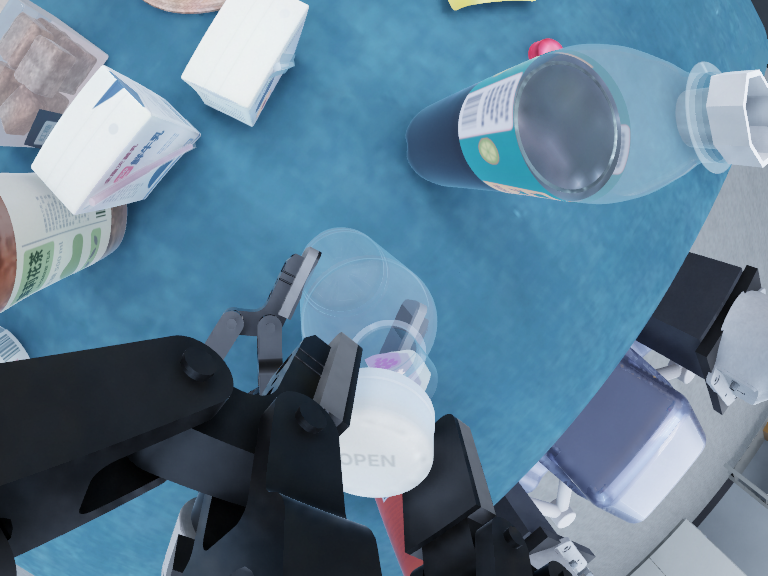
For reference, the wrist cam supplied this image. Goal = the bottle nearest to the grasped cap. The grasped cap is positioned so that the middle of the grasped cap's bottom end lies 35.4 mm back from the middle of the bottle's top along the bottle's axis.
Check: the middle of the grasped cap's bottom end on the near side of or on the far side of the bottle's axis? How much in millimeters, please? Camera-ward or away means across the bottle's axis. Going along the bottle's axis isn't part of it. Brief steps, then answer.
Leading end at (374, 416), bottle at (387, 360)
Gap along the axis ≈ 35.4 mm
Pushed straight on, it lands at (355, 360)
Its miss has a component of 12.3 px to the near side
Scale that way ≈ 2.43 px/mm
Offset = 12.3 / 2.43 = 5.1 mm
So: 5.1 mm to the near side
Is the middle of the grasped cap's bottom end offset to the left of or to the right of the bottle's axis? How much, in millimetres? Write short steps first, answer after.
Leading end at (374, 416), bottle at (387, 360)
Gap along the axis ≈ 35.4 mm
Pushed straight on, it lands at (355, 360)
Its miss has a component of 30.3 px left
Scale that way ≈ 2.78 px/mm
Offset = 30.3 / 2.78 = 10.9 mm
So: 10.9 mm left
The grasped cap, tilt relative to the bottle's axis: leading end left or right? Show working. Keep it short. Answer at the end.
Leading end at (374, 416)
10 mm back along its center line: (370, 440)
If it were straight, that would be at (382, 438)
The difference has a component of 12.6 px left
At about 3.88 px/mm, that's 12.6 / 3.88 = 3.2 mm
Its tail end leans asin(3.2 / 10) = 19° that way, so its leading end points right
So: Right
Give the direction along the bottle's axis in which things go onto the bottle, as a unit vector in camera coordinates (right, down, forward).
[-0.22, -0.27, 0.94]
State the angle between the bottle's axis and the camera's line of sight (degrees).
30
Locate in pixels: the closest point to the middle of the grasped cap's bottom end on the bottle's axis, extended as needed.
(415, 414)
